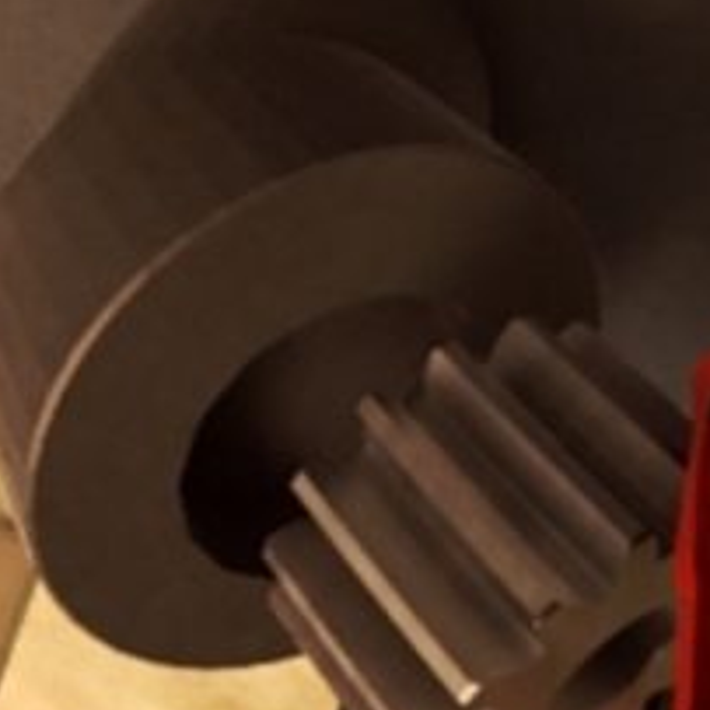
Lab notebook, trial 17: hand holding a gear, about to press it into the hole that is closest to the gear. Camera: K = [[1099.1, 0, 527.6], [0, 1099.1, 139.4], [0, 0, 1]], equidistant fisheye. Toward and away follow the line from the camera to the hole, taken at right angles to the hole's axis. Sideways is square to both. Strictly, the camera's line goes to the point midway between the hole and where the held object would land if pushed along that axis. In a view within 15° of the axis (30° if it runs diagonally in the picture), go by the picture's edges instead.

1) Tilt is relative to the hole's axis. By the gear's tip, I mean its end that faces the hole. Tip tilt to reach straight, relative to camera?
4° away from the camera.

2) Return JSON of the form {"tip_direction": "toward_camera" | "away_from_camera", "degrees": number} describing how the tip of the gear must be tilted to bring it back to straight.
{"tip_direction": "away_from_camera", "degrees": 4}

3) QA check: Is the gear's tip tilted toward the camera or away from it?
The tip is tilted 4° toward the camera.

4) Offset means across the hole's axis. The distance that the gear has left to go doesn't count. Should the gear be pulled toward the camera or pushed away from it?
pushed
